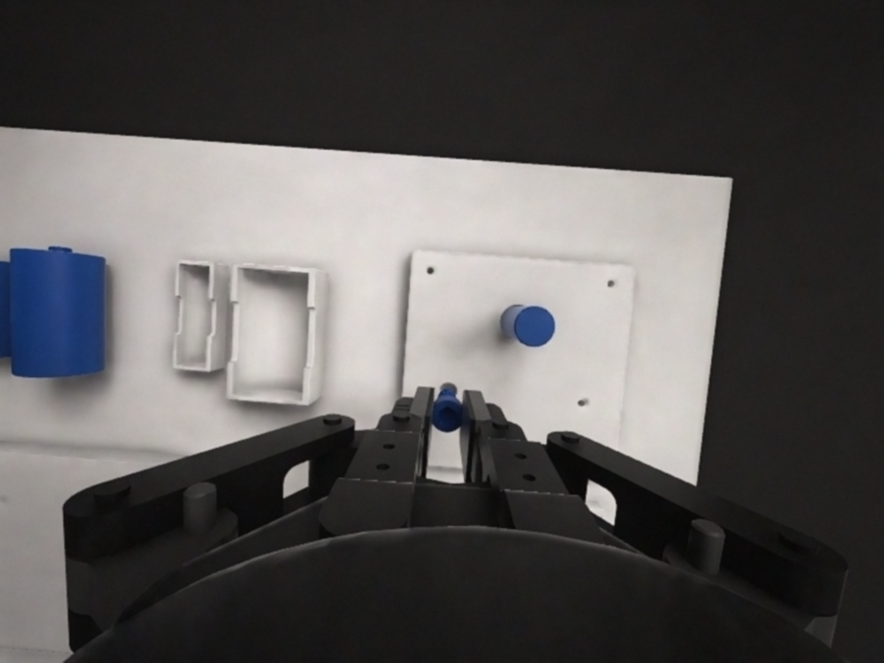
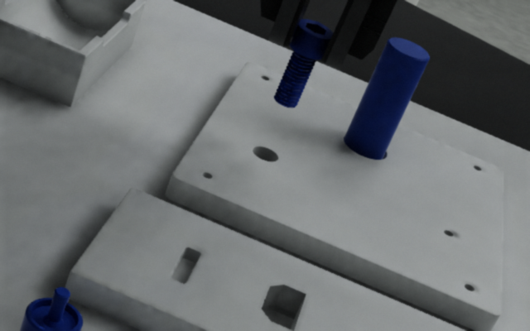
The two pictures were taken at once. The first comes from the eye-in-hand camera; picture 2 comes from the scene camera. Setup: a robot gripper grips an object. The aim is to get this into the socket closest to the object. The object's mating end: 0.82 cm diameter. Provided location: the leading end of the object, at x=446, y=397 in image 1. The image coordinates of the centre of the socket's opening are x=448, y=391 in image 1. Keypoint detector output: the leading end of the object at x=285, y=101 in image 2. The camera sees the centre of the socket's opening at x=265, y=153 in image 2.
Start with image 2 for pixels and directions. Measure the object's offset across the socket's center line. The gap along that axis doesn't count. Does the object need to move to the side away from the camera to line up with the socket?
No
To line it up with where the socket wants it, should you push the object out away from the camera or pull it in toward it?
Pull in
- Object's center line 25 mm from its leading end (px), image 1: x=447, y=414
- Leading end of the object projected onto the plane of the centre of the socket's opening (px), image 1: x=447, y=388
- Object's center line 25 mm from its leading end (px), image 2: x=312, y=37
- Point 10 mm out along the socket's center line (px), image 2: x=275, y=129
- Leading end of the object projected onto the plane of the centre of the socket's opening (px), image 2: x=264, y=151
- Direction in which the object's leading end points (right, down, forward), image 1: [0.01, -0.09, 1.00]
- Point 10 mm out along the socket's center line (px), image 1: x=447, y=396
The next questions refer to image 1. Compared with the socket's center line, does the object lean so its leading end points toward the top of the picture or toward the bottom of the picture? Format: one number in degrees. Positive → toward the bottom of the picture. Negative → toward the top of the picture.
-2
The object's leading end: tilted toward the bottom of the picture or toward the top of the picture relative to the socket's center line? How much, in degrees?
Up, 2 degrees
